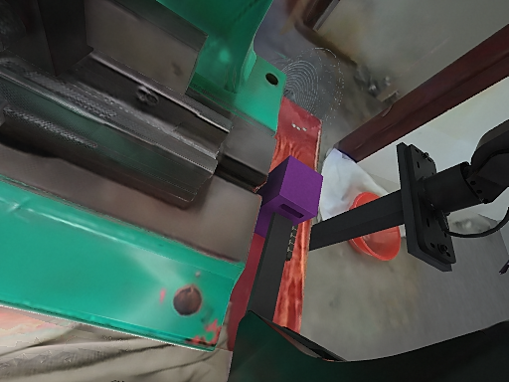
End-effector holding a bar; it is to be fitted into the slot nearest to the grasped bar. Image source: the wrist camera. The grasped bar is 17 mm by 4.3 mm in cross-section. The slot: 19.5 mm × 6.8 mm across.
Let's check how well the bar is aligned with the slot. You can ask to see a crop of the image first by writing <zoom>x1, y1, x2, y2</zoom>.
<zoom>200, 170, 350, 320</zoom>
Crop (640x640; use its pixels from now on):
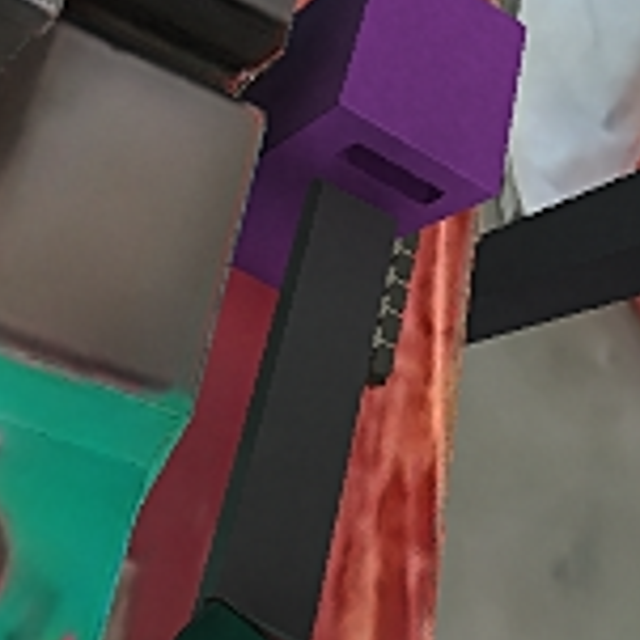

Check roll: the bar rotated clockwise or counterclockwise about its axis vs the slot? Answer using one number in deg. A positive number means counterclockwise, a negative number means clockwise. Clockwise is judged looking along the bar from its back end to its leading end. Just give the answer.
0.8

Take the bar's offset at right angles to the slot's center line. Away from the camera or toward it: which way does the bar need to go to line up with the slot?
toward

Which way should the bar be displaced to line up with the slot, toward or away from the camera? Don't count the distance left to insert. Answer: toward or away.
toward

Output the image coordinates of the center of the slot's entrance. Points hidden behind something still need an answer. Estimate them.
(391, 174)

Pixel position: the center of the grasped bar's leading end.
(355, 199)

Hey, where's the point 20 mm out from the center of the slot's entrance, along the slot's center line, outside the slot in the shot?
(366, 280)

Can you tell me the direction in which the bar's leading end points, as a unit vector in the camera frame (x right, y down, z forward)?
[0.27, -0.79, 0.55]

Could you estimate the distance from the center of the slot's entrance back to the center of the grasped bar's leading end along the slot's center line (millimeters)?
2 mm

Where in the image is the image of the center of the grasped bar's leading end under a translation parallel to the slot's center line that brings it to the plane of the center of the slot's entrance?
(358, 187)
